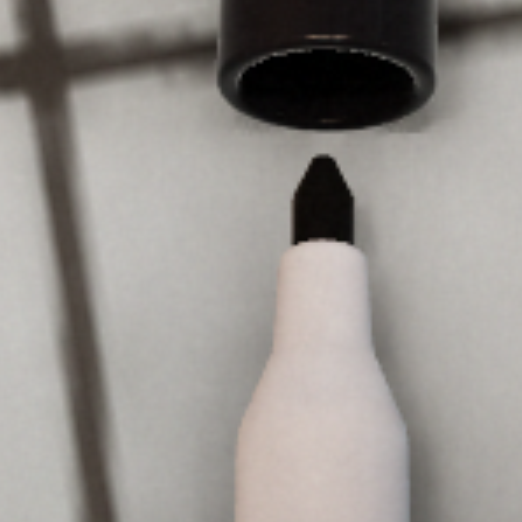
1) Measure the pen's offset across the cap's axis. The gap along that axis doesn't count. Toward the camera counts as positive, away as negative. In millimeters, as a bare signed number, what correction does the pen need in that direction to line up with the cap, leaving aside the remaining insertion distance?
2.7
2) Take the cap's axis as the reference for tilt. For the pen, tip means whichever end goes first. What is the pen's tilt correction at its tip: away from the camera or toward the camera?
The tip needs 4° toward the camera.
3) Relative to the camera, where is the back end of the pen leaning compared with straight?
Toward the camera
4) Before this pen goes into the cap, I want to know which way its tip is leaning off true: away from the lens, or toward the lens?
Away from the lens
